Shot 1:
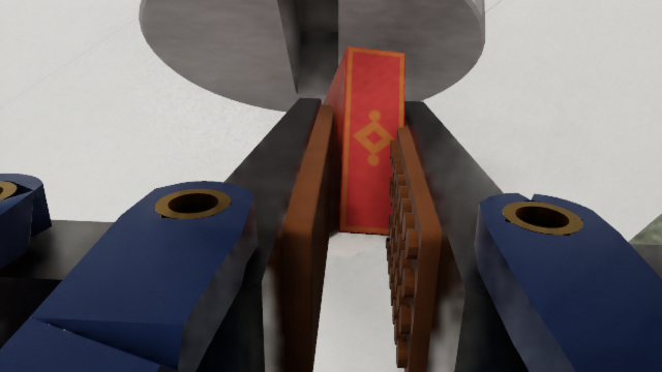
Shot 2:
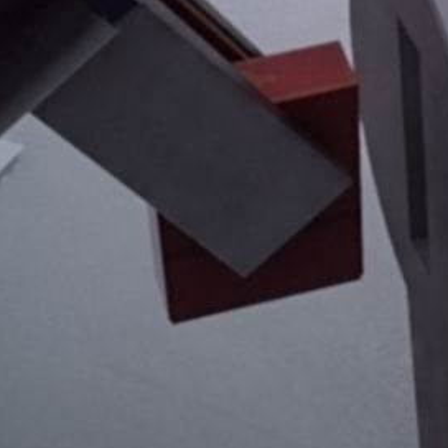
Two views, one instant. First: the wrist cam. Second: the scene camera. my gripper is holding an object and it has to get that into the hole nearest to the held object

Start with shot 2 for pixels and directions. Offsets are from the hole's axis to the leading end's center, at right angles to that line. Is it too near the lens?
Yes
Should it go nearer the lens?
No
